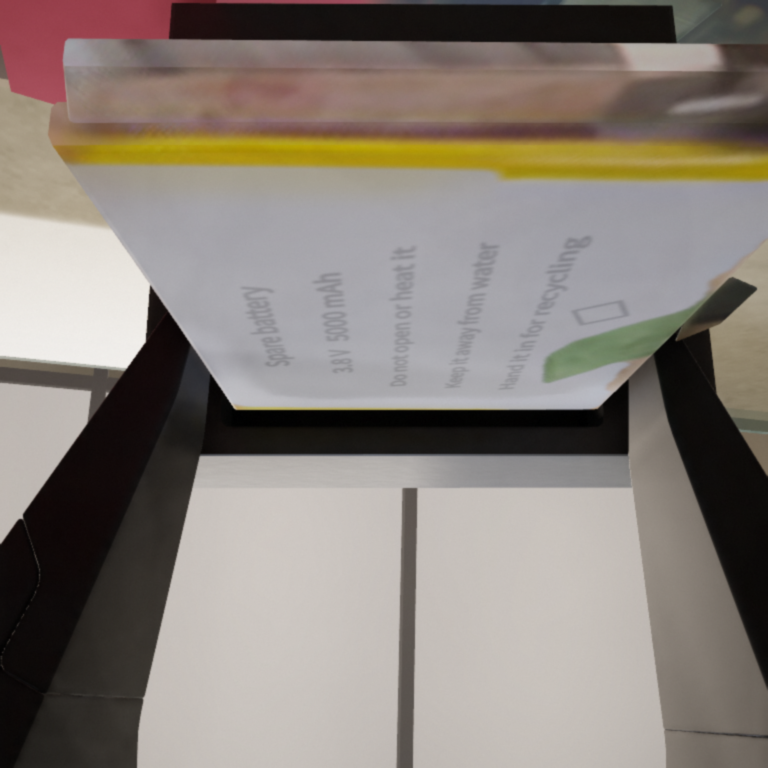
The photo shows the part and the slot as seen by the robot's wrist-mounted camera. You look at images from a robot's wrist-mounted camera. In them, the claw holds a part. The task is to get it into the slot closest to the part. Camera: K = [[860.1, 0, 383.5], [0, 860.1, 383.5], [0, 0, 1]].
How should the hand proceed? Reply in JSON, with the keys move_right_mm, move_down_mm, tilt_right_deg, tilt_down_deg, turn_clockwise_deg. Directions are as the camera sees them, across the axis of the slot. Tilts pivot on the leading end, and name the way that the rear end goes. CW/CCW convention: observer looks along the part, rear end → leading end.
{"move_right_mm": -0.4, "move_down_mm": -0.4, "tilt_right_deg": 1, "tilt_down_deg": 0, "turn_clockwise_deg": 0}
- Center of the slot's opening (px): (412, 401)
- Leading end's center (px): (415, 399)
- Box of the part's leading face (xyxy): [239, 386, 591, 412]
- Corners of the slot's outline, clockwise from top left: (222, 376), (600, 376), (604, 426), (219, 426)
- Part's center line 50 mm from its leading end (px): (430, 284)
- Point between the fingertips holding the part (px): (434, 326)
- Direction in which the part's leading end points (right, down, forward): [0.00, 0.27, 0.96]

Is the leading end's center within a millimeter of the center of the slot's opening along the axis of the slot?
No
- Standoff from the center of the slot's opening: 3.0 mm
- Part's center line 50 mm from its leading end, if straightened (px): (436, 282)
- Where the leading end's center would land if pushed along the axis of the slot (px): (414, 403)
